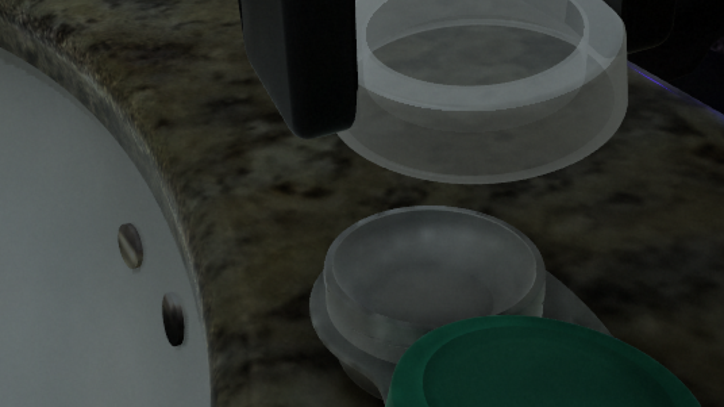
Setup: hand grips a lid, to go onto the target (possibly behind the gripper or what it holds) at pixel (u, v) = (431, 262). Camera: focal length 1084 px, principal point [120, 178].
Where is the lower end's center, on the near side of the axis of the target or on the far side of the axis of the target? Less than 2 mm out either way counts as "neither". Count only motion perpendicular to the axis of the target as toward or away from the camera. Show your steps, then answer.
Lower end at [471, 95], target at [431, 262]
Gap along the axis ≈ 25.6 mm
Pushed straight on, it lands at [466, 279]
Its miss has a component of 16.2 px to the near side
Scale that way ≈ 4.75 px/mm
Offset = 16.2 / 4.75 = 3.4 mm
So: Near side

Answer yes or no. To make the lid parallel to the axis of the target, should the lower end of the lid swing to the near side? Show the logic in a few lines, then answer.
If it were straight, the lid would be seen about 62° from end-on
It's seen about 55° from end-on
Its upper end leans 62 - 55 = 7° to the near side, so its lower end points to the far side
So: Yes

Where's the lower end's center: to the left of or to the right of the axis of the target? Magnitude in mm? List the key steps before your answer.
Lower end at [471, 95], target at [431, 262]
Gap along the axis ≈ 25.6 mm
Pushed straight on, it lands at [466, 279]
Its miss has a component of 34.8 px right
Scale that way ≈ 8.34 px/mm
Offset = 34.8 / 8.34 = 4.2 mm
So: 4.2 mm right
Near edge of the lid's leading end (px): [472, 186]
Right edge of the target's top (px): [546, 266]
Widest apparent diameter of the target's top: 220 px
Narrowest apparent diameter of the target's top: 125 px
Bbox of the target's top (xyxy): [323, 204, 543, 330]
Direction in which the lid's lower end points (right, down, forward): [0.19, 0.78, 0.60]
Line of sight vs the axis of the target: 54°
